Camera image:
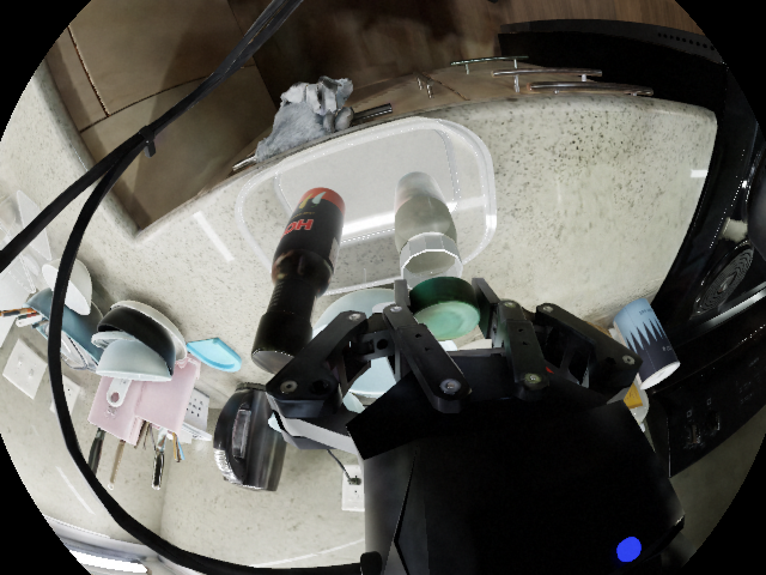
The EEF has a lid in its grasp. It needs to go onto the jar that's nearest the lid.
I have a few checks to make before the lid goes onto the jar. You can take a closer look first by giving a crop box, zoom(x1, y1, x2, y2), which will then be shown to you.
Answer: zoom(360, 220, 490, 350)
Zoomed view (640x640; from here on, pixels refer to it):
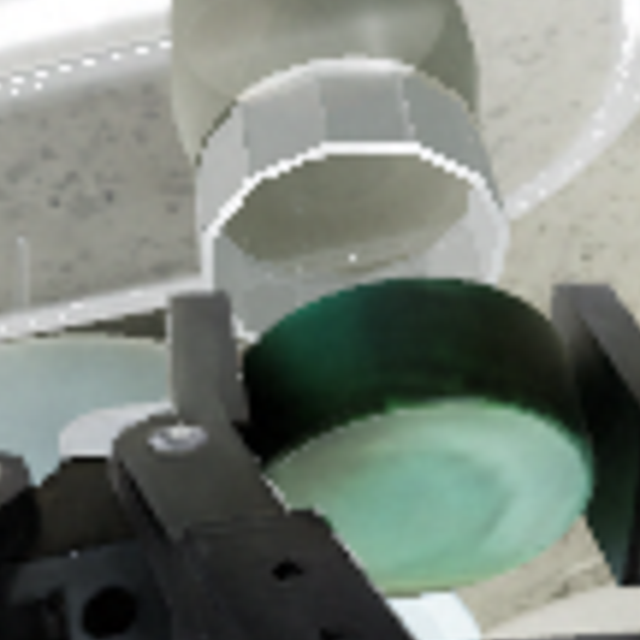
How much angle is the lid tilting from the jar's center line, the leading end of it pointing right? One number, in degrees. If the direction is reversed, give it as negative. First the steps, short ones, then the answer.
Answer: Leading end at (395, 391)
10 mm back along its center line: (407, 459)
If it were straight, that would be at (406, 457)
The difference has a component of 0.2 px right
At about 8.67 px/mm, that's 0.2 / 8.67 = 0.0 mm
Its rear end leans asin(0.0 / 10) = 0° that way
Answer: 0
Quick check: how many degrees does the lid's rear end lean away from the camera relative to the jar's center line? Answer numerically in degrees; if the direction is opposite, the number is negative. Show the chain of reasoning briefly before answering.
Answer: If it were straight, the lid would be seen about 51° from end-on
It's seen about 52° from end-on
Its rear end leans 52 - 51 = 1° away from the camera, so its leading end points towards the camera
Answer: 1
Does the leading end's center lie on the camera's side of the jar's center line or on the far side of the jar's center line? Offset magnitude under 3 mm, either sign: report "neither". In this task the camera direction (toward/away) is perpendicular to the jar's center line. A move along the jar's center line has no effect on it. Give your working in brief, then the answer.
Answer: Leading end at (395, 391), jar at (355, 260)
Gap along the axis ≈ 9.4 mm
Pushed straight on, it lands at (386, 333)
Its miss has a component of 77.5 px away from the camera
Scale that way ≈ 5.72 px/mm
Offset = 77.5 / 5.72 = 13.5 mm
Answer: far side
